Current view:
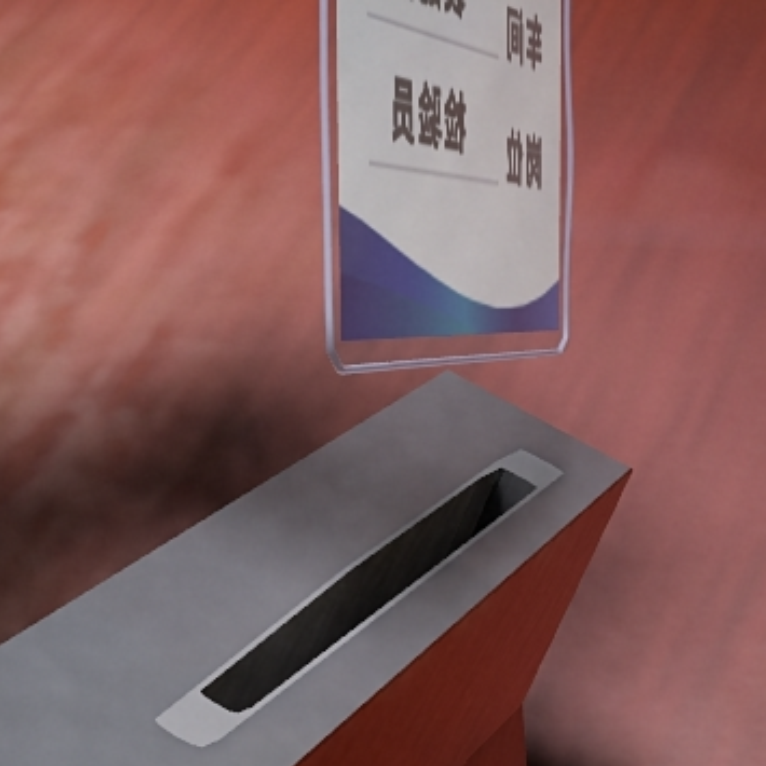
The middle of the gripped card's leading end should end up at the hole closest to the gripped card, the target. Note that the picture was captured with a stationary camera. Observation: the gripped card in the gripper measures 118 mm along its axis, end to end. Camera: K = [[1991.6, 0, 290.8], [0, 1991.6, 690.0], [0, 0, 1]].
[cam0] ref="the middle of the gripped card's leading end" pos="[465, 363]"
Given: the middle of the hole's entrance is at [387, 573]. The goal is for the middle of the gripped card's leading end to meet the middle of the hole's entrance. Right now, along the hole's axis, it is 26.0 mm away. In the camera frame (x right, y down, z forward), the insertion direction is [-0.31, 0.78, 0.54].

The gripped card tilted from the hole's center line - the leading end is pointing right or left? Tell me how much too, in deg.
Right, 22.7 deg
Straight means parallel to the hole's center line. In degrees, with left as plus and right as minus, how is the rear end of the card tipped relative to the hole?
+22.7°
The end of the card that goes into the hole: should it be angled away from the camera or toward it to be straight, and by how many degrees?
Away from the camera, 20.7°
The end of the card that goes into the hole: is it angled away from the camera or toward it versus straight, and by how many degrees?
Toward the camera, 20.7°
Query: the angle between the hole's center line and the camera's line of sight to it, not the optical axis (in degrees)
61.5 deg
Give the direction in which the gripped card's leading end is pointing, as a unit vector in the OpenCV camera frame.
[0.02, 0.98, 0.18]
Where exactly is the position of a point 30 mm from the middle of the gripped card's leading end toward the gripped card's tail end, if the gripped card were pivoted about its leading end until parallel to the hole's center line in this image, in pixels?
[578, 86]
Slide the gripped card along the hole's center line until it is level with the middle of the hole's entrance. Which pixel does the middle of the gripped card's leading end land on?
[381, 571]
